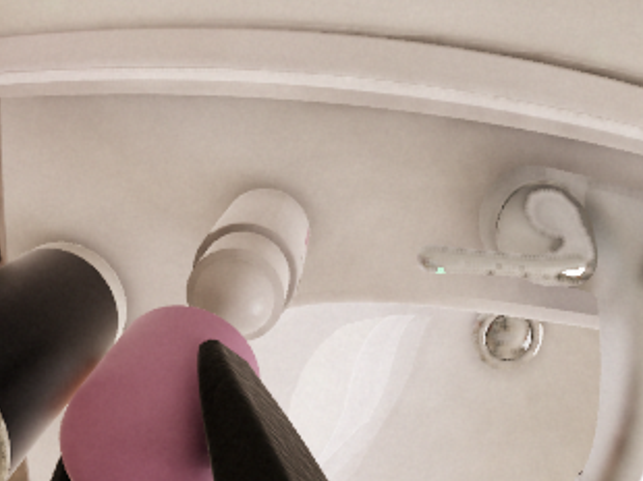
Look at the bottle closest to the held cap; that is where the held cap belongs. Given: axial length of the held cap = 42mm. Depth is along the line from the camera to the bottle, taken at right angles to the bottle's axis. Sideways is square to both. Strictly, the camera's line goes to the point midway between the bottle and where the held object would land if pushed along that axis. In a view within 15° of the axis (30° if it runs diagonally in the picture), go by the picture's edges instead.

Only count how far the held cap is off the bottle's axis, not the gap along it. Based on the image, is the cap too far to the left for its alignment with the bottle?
Yes

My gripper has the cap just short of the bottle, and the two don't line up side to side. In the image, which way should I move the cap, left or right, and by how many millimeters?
Right, 2.3 mm

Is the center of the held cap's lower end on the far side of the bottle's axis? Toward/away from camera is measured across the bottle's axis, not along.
Yes

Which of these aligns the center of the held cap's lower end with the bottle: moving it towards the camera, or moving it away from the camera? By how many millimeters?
Towards, 7.2 mm

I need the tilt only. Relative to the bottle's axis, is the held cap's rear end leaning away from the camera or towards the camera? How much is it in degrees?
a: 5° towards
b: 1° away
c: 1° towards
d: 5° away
d

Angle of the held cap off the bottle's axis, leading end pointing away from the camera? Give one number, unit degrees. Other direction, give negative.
-5

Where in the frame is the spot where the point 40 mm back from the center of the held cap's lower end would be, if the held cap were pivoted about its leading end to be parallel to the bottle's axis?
[141, 463]

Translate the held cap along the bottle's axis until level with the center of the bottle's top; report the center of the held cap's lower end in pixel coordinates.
[211, 325]
